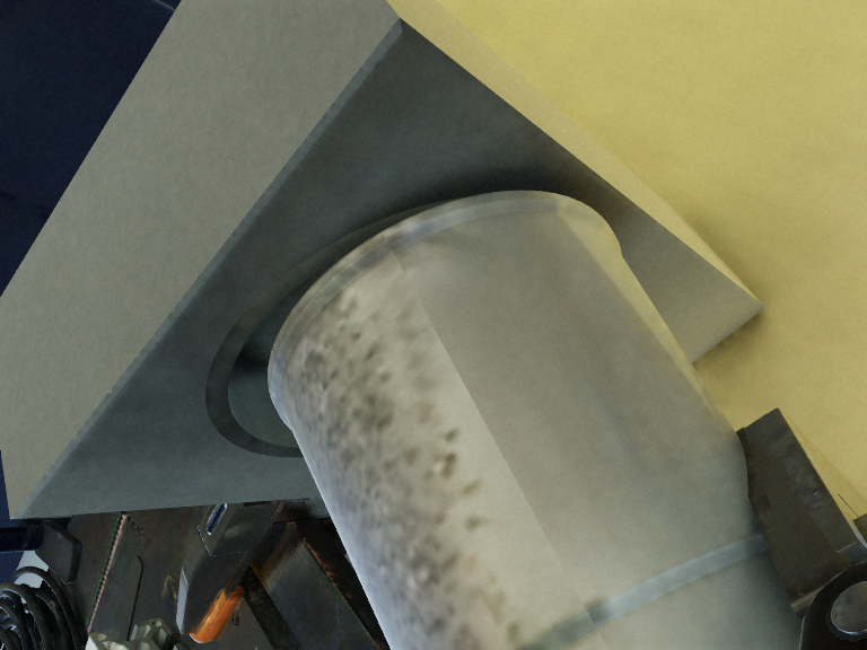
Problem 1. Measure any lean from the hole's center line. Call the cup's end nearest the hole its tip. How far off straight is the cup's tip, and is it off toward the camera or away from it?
5°, away from the camera
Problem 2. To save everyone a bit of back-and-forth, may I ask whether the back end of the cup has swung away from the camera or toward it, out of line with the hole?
Toward
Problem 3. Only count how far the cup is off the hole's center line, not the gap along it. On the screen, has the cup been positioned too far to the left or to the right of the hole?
It has been positioned too far to the right.
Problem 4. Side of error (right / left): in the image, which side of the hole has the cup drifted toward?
Right
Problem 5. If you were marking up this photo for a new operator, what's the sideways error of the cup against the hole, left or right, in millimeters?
Right, 8.1 mm
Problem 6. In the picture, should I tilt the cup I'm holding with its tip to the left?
Yes
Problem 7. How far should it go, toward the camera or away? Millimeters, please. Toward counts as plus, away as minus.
-5.9 mm
